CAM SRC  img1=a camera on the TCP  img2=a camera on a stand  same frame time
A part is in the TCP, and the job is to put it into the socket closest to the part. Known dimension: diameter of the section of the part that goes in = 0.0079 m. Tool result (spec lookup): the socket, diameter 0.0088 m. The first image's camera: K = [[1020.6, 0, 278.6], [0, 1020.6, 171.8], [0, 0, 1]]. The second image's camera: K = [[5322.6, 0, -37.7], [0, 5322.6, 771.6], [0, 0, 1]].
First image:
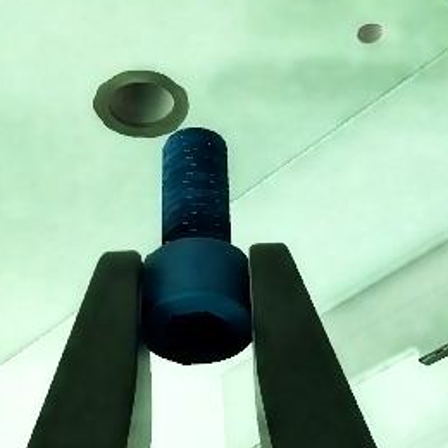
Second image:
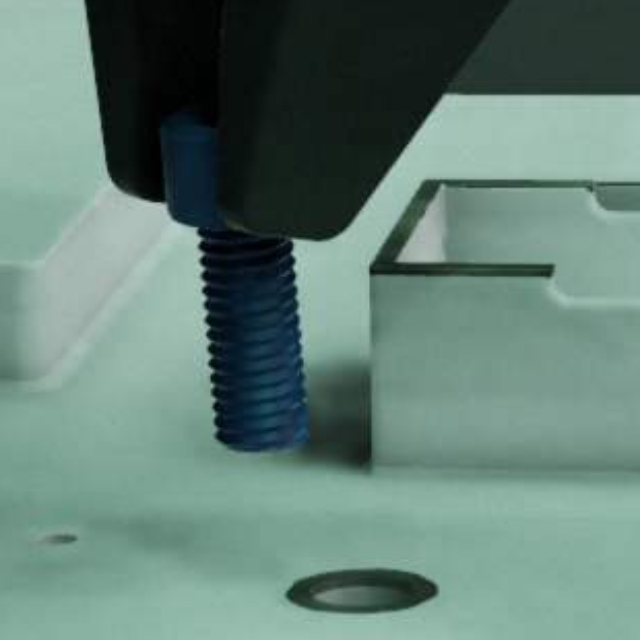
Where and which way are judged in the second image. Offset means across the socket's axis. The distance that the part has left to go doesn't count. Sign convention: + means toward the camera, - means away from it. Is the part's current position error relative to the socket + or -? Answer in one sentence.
The error is -.

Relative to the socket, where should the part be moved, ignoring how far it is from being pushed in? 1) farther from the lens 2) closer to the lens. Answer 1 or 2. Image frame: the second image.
2

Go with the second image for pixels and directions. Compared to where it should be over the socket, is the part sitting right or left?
left

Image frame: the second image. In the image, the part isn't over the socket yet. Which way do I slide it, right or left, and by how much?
Right, 8 mm

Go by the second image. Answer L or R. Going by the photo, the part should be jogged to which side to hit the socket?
R

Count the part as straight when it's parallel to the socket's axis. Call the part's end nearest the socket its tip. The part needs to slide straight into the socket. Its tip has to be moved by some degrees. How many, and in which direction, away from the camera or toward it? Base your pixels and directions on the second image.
3.5 degrees, toward the camera.

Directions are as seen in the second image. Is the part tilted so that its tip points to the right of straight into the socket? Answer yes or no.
yes

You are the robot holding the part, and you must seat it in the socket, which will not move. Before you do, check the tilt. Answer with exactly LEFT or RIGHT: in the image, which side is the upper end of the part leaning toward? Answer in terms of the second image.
LEFT
